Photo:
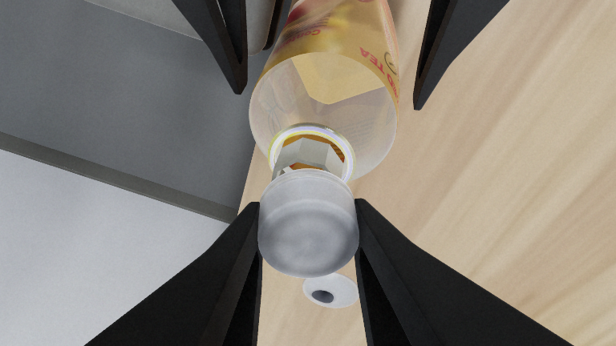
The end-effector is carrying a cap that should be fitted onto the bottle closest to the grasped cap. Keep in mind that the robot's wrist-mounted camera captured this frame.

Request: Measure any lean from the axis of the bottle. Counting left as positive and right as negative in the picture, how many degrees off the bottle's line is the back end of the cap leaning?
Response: -10°
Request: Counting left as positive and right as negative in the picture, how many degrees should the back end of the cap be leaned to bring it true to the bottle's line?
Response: 10°
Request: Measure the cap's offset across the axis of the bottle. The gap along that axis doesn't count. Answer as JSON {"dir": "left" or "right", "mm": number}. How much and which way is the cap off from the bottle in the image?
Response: {"dir": "right", "mm": 2.6}
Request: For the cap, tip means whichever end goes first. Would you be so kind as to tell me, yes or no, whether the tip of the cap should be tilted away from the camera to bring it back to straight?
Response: No
